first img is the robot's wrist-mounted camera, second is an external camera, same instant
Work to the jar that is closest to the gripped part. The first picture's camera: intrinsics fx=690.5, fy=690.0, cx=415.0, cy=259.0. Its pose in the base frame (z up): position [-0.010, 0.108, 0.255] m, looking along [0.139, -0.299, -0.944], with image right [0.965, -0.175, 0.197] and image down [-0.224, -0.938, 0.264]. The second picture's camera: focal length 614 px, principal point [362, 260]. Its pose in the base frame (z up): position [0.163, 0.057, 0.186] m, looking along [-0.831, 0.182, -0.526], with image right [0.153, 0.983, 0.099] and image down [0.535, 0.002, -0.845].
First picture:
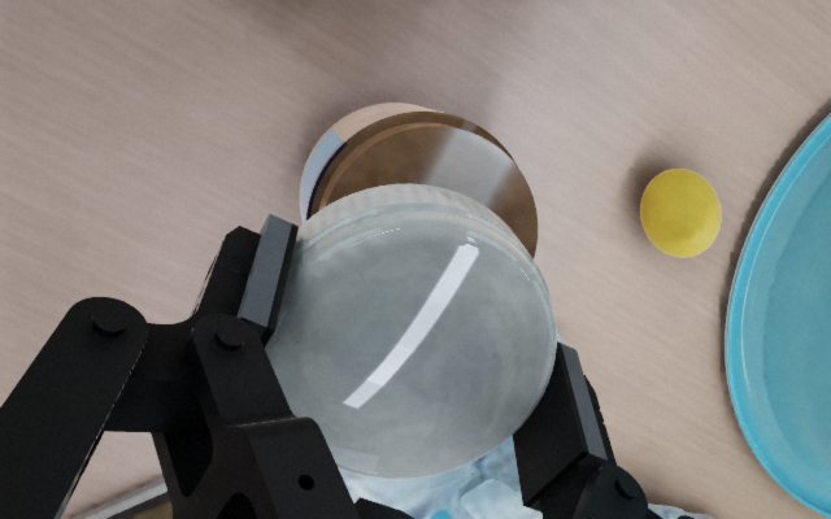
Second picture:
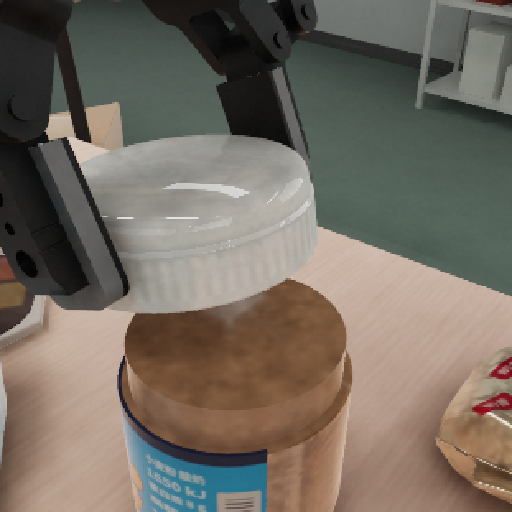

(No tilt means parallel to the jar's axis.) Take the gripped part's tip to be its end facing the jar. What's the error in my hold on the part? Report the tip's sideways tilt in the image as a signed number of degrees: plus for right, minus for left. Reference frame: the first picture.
4°
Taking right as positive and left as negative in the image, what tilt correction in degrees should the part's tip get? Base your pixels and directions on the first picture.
-4°
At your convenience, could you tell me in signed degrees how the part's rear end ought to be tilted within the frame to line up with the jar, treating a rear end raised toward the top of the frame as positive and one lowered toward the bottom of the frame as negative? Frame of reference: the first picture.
+8°
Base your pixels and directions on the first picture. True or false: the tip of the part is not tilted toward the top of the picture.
False
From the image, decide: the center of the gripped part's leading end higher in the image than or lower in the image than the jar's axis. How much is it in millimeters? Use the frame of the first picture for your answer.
lower, 14.7 mm
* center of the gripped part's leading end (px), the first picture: [402, 315]
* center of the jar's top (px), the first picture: [432, 239]
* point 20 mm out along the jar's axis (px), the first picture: [450, 258]
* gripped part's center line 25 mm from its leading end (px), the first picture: [414, 368]
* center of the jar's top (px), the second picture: [239, 330]
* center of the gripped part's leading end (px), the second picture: [196, 247]
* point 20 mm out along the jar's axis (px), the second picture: [238, 272]
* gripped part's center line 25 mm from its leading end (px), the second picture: [180, 164]
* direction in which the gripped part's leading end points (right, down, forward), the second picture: [0.04, 0.88, 0.47]
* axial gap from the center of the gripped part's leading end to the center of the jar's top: 18.9 mm
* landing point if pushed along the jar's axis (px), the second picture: [198, 301]
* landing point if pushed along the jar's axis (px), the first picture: [389, 292]
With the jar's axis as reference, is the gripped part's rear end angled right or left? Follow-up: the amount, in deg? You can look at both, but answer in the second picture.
left, 7°
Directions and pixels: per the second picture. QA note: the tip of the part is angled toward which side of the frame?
Right
